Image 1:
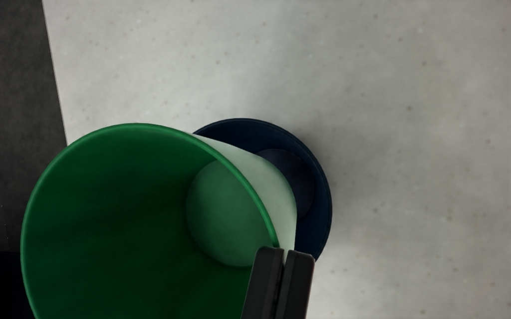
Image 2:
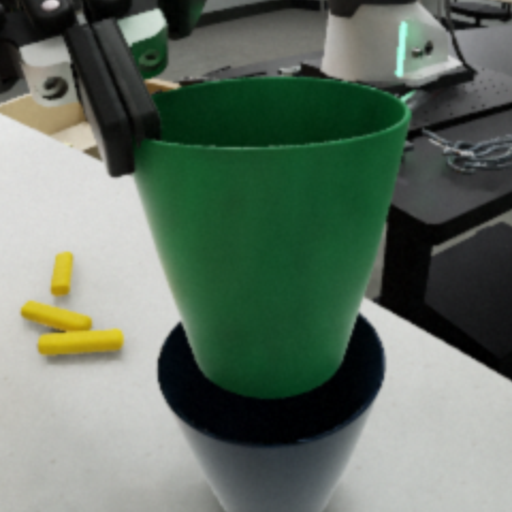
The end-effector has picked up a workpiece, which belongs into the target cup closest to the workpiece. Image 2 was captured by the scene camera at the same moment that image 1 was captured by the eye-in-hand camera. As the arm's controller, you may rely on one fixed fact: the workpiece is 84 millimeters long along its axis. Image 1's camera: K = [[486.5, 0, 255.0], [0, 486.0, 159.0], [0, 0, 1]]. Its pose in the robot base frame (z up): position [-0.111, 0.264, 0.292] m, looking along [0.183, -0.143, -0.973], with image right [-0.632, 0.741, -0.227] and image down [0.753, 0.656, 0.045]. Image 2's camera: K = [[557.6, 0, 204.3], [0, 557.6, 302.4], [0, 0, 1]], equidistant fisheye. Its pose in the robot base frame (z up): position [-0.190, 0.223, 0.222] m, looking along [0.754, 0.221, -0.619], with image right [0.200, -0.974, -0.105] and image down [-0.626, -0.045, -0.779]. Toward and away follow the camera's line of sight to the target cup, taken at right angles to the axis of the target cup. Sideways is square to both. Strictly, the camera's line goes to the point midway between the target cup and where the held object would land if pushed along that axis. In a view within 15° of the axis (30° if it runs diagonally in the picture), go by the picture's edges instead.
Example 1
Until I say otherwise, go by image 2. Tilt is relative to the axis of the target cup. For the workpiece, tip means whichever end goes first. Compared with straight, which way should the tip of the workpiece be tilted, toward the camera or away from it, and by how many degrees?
Away from the camera, 5°
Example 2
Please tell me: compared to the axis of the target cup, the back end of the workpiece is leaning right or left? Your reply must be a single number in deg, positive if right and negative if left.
+1
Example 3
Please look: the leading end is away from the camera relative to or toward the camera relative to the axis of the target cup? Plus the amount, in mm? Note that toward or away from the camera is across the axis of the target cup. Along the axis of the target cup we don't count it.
0 mm
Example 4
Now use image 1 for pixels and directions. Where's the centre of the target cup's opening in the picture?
(240, 208)
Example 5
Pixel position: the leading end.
(238, 210)
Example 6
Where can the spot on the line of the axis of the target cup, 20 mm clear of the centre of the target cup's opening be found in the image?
(227, 215)
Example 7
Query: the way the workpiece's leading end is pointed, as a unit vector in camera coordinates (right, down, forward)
[0.28, -0.10, 0.95]
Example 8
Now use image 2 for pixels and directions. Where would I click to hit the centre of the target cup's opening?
(271, 354)
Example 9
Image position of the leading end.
(269, 347)
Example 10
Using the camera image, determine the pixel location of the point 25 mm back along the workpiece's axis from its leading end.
(268, 285)
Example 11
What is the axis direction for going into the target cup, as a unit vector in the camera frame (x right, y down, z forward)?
[0.10, 0.78, 0.62]
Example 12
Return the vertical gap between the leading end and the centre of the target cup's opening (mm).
3 mm
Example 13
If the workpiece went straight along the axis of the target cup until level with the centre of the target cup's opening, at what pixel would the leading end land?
(269, 353)
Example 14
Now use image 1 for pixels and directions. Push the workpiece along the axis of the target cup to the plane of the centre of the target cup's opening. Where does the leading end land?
(240, 209)
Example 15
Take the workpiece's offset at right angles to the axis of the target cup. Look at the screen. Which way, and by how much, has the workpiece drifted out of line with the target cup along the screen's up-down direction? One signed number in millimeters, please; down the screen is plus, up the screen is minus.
+1 mm
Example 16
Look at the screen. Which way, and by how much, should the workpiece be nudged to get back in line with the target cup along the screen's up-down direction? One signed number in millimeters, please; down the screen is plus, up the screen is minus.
-1 mm
